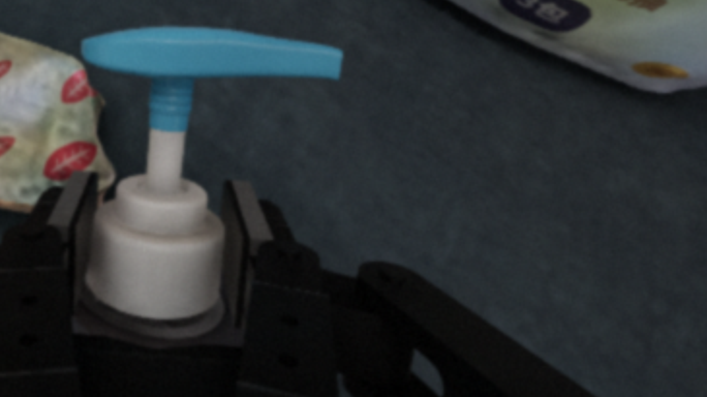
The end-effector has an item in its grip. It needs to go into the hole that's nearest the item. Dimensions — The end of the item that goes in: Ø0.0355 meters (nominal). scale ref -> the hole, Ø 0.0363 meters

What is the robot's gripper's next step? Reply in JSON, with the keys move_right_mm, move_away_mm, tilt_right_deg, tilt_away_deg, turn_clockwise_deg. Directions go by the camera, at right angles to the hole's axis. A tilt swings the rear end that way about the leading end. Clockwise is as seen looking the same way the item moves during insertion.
{"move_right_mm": -1.1, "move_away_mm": 6.2, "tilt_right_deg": 7, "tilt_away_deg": -2, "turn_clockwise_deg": 0}

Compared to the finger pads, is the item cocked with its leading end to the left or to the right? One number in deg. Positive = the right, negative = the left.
-2

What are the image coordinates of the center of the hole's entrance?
(147, 287)

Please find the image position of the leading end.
(153, 282)

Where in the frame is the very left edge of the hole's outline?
(86, 270)

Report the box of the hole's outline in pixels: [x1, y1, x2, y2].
[84, 254, 210, 328]

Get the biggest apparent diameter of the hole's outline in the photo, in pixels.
129 px

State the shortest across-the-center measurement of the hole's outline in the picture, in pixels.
68 px

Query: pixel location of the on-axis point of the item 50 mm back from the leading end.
(170, 101)

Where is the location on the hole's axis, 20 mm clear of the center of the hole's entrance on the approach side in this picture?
(162, 222)

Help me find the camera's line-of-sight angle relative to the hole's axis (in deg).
60°

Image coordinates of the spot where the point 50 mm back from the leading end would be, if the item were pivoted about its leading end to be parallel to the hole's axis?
(194, 106)

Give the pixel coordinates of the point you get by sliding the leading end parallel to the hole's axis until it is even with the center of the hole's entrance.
(149, 299)
